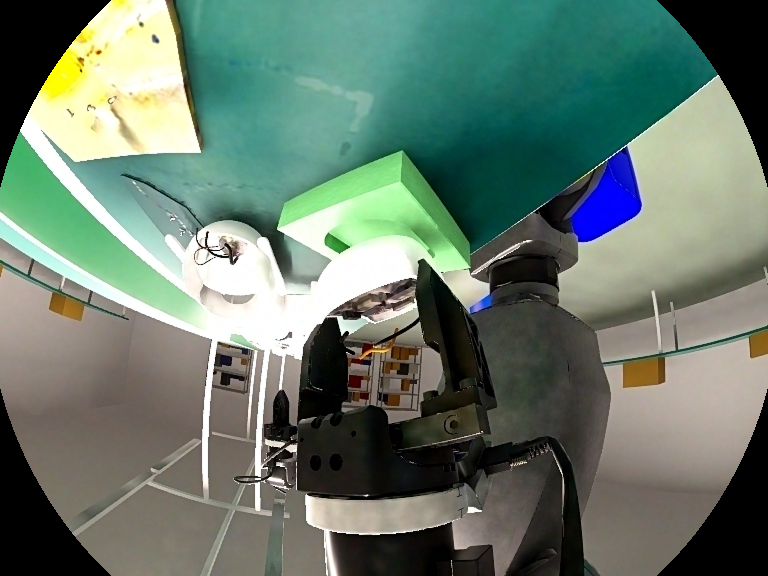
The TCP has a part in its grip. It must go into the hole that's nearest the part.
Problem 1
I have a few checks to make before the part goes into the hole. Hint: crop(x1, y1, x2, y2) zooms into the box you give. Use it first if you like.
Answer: crop(200, 80, 540, 420)
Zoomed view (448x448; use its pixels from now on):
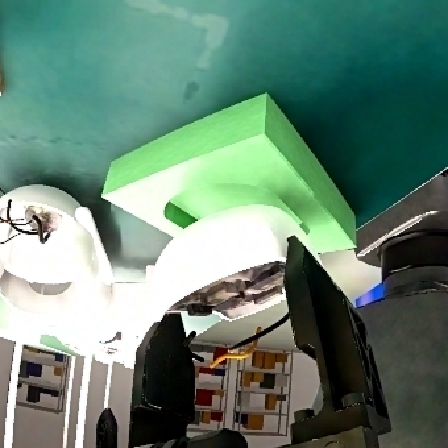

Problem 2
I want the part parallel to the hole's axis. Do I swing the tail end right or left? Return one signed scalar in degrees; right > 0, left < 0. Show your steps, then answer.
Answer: Leading end at (226, 240)
50 mm back along its center line: (263, 342)
If it were straight, that would be at (215, 348)
The difference has a component of 47.3 px right
At about 2.34 px/mm, that's 47.3 / 2.34 = 20.2 mm
Its tail end leans asin(20.2 / 50) = 24° that way, so its leading end points left
So: -24

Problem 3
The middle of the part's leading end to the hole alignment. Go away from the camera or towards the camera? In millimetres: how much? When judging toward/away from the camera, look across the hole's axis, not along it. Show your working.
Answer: Leading end at (226, 240), hole at (237, 223)
Gap along the axis ≈ 21.4 mm
Pushed straight in, it lands at (230, 200)
Its miss has a component of 21.9 px towards the camera
Scale that way ≈ 0.89 px/mm
Offset = 21.9 / 0.89 = 24.6 mm
So: Away, 24.6 mm

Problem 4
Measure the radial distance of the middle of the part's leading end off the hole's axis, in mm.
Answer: 25.0 mm
